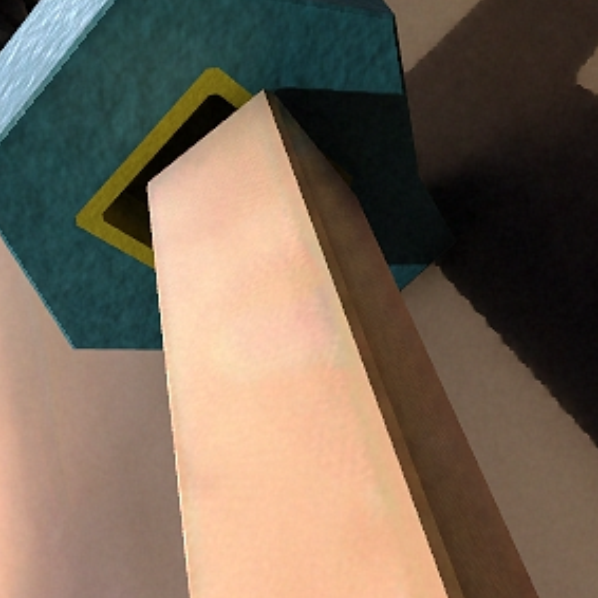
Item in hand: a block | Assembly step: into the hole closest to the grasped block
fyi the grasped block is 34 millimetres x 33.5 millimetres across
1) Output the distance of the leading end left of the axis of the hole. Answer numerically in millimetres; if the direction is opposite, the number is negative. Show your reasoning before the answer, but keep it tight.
Leading end at (254, 191), hole at (218, 200)
Gap along the axis ≈ 3.7 mm
Pushed straight in, it lands at (249, 181)
Its miss has a component of 35.6 px right
Scale that way ≈ 4.52 px/mm
Offset = 35.6 / 4.52 = 7.9 mm
=> -7.9

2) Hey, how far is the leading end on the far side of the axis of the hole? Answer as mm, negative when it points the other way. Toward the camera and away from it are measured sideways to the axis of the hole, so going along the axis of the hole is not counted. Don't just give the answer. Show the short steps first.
Leading end at (254, 191), hole at (218, 200)
Gap along the axis ≈ 3.7 mm
Pushed straight in, it lands at (249, 181)
Its miss has a component of 4.7 px towards the camera
Scale that way ≈ 3.69 px/mm
Offset = 4.7 / 3.69 = 1.3 mm
=> -1.3

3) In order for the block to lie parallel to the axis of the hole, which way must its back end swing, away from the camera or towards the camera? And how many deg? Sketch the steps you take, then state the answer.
Leading end at (254, 191)
50 mm back along its center line: (291, 324)
If it were straight, that would be at (323, 348)
The difference has a component of 30.9 px towards the camera
At about 3.74 px/mm, that's 30.9 / 3.74 = 8.3 mm
Its back end leans asin(8.3 / 50) = 10° that way, so its leading end points away from the camera
=> Away, 10°

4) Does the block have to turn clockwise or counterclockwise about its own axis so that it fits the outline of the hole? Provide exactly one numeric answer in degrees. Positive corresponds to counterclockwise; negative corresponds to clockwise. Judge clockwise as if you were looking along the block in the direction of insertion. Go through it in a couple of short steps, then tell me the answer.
Across its leading end, its midline runs from (195, 236) to (315, 144)
Matched to the hole, that would run from (203, 243) to (307, 136)
So it's rolled about 9° clockwise
=> 9

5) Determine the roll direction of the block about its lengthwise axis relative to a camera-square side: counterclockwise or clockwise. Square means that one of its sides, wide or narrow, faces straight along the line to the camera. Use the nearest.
Counterclockwise

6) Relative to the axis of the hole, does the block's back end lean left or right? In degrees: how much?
Left, 4°

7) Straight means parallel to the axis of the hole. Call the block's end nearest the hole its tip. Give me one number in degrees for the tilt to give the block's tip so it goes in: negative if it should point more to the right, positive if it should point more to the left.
+4°

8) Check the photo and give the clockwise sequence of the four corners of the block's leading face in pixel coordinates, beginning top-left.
(143, 184), (267, 84), (358, 198), (242, 284)

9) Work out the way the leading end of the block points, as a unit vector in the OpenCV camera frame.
[-0.17, -0.65, 0.74]

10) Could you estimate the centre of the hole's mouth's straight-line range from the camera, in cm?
21.1 cm
